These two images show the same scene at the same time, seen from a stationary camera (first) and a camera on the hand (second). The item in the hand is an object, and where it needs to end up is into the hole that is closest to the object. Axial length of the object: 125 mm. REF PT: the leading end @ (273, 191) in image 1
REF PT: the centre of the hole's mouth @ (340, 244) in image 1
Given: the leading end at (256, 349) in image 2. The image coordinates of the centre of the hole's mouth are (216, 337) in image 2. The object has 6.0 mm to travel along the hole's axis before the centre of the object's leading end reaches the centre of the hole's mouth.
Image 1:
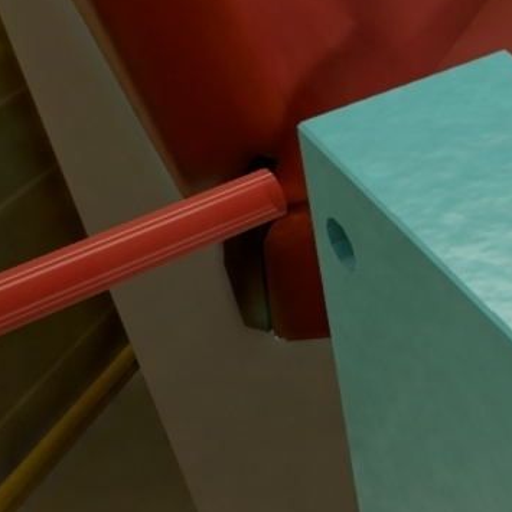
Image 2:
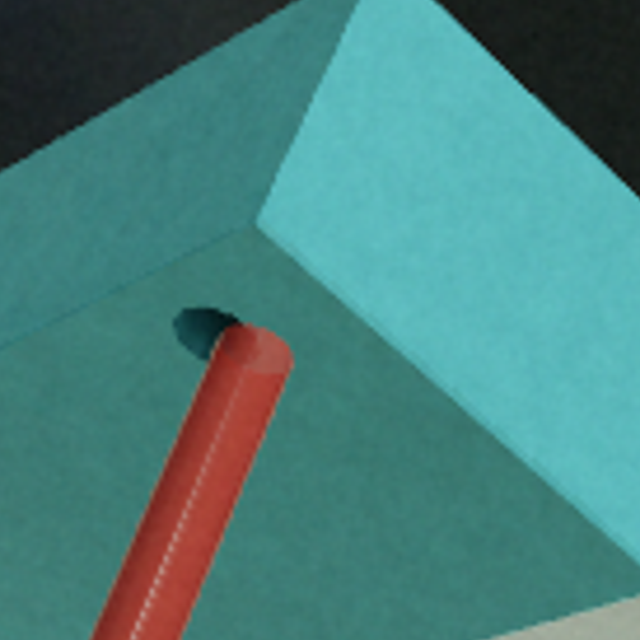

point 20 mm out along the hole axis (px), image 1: (169, 317)
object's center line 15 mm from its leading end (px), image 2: (184, 521)
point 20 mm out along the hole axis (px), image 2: (116, 552)
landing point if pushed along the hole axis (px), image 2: (285, 286)
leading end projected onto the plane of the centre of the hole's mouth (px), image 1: (324, 171)
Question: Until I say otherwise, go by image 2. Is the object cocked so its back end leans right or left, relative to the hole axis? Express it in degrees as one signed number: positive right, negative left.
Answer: +1
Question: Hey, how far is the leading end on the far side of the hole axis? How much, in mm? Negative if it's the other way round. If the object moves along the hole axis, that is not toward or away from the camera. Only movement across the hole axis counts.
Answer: -9
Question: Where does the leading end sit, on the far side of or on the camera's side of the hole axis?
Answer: camera's side
